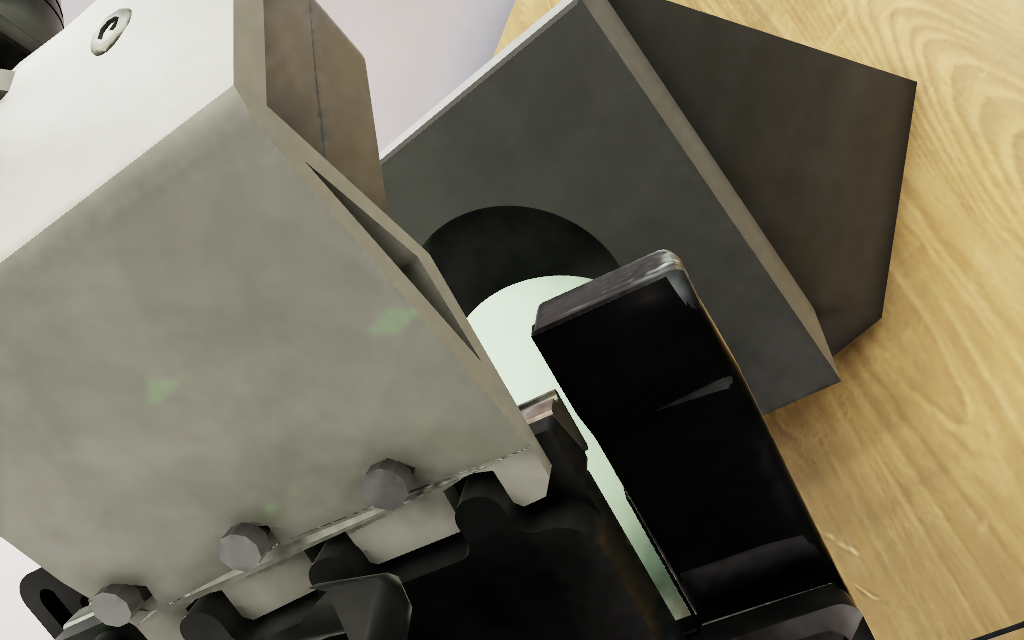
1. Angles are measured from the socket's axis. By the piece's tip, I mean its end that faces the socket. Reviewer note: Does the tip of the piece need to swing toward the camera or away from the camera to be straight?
The tip needs to swing 3° toward the camera.
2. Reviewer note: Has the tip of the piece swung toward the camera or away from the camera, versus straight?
The tip has swung 3° away from the camera.
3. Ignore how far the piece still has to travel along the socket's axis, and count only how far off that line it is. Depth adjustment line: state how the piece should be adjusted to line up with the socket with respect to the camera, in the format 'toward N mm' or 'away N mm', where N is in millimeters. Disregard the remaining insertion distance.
toward 15.2 mm
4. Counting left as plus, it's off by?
-19.6 mm
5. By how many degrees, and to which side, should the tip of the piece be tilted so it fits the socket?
8° to the right
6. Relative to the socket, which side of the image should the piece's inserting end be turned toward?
Right
